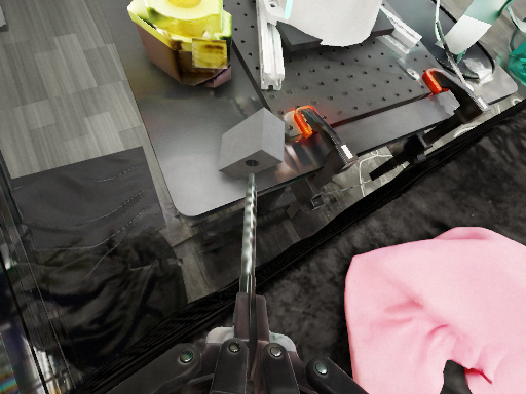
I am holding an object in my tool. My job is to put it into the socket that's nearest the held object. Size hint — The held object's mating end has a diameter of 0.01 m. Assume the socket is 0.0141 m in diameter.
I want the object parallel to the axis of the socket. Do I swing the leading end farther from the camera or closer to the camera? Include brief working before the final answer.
If it were straight, the object would be seen about 65° from end-on
It's seen about 50° from end-on
Its back end leans 65 - 50 = 15° closer to the camera, so its leading end points farther from the camera
So: Closer

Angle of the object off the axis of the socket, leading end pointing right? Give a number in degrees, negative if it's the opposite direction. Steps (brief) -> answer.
Leading end at [251, 175]
50 mm back along its center line: [249, 221]
If it were straight, that would be at [247, 227]
The difference has a component of 1.6 px right
At about 1.18 px/mm, that's 1.6 / 1.18 = 1.4 mm
Its back end leans asin(1.4 / 50) = 2° that way, so its leading end points left
So: -2

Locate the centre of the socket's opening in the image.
[252, 163]

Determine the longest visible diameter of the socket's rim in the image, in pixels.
14 px

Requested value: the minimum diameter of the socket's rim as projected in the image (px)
7 px

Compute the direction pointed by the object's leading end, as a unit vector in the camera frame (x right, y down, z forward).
[0.00, -0.82, 0.57]

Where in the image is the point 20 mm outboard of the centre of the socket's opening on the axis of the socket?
[250, 181]

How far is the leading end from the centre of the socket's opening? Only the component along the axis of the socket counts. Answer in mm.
14.9 mm

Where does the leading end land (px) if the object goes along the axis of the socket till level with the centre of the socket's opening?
[252, 161]
